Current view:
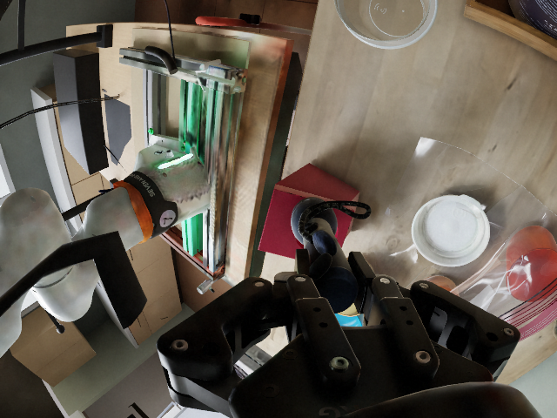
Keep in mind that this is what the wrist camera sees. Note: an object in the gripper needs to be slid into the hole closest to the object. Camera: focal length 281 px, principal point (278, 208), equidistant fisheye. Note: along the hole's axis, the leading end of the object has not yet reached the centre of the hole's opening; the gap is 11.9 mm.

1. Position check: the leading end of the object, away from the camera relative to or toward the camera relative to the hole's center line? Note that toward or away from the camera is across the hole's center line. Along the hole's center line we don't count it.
Toward

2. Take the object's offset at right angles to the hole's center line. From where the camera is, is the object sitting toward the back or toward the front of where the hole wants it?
front
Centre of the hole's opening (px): (316, 232)
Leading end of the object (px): (312, 217)
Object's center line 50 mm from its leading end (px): (317, 232)
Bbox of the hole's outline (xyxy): [294, 210, 338, 252]
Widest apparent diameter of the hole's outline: 44 px
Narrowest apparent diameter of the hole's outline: 42 px
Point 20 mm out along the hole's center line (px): (318, 238)
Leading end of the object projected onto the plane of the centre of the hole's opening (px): (311, 214)
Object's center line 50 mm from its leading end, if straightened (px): (317, 233)
